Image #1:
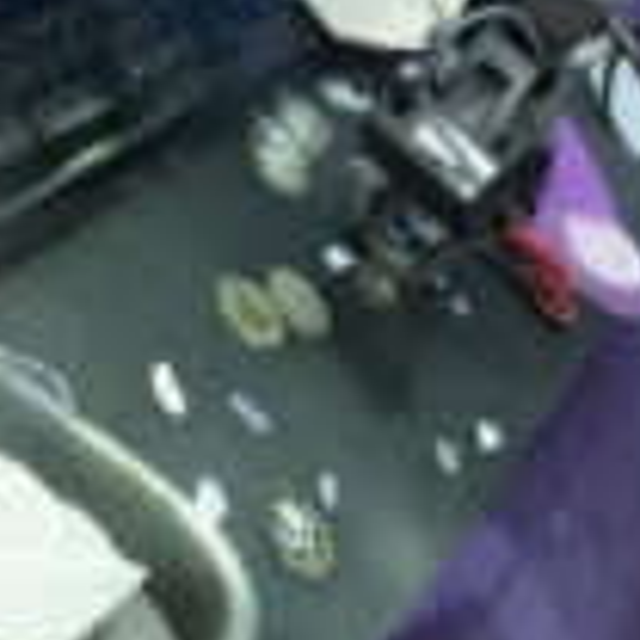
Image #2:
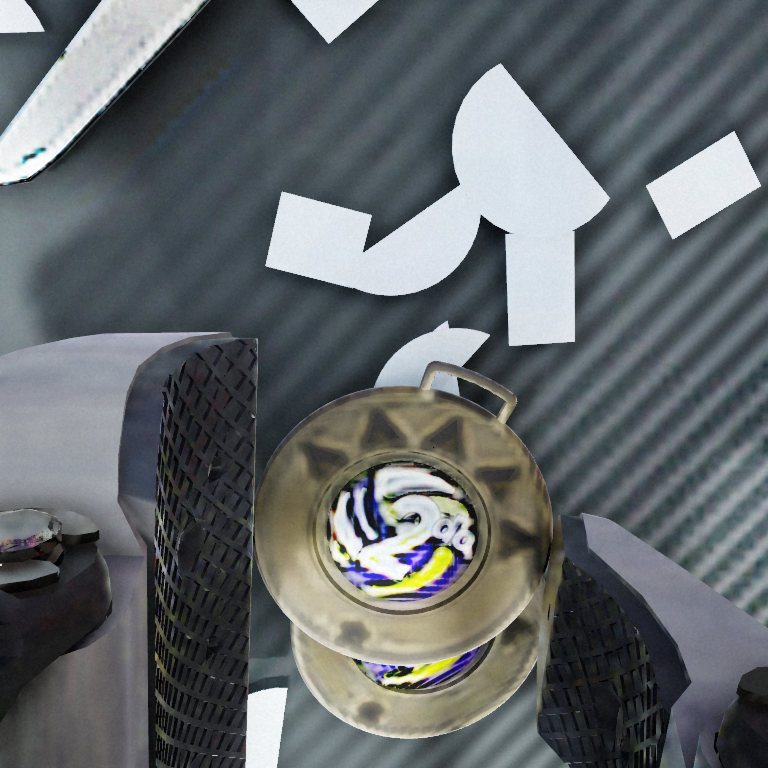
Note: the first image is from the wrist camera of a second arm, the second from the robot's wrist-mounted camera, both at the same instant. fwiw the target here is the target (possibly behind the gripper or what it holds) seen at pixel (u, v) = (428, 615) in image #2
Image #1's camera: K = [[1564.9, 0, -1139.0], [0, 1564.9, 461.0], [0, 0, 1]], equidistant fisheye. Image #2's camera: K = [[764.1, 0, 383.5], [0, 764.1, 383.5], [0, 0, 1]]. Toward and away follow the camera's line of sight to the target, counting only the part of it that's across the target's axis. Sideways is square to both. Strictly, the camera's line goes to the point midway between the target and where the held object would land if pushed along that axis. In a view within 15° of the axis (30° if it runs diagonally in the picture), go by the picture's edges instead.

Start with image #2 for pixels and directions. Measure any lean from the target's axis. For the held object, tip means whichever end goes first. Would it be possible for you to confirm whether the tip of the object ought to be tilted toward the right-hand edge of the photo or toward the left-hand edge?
It ought to be tilted toward the left-hand edge.
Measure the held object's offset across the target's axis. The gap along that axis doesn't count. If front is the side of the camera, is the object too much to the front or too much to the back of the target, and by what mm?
Too much to the front, 18.9 mm.
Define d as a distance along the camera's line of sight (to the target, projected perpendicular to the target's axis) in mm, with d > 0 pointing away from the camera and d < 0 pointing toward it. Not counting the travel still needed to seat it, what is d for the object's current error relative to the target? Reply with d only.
-18.9
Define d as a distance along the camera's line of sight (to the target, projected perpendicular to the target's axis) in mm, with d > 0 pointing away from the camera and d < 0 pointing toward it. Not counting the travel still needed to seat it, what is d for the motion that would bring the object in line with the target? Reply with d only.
18.9
